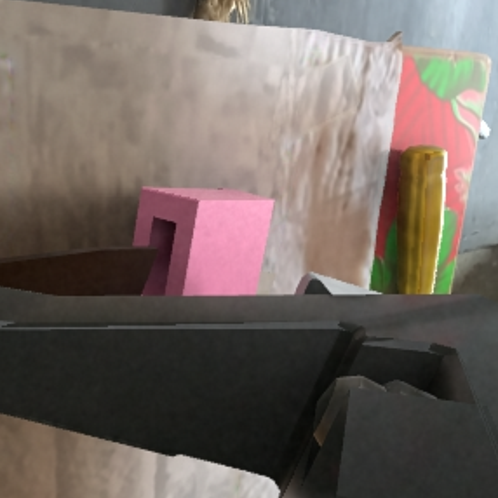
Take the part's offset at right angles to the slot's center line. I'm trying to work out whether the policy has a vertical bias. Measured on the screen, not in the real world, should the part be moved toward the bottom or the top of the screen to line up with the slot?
Top
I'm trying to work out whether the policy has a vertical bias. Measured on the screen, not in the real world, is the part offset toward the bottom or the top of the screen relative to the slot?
Bottom
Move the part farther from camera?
Yes
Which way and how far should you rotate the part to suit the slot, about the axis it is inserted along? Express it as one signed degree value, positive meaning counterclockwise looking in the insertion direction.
+13°
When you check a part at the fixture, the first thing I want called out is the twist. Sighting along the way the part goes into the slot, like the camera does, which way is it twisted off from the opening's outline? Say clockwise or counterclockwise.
clockwise
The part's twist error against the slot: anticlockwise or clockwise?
The twist error is clockwise.
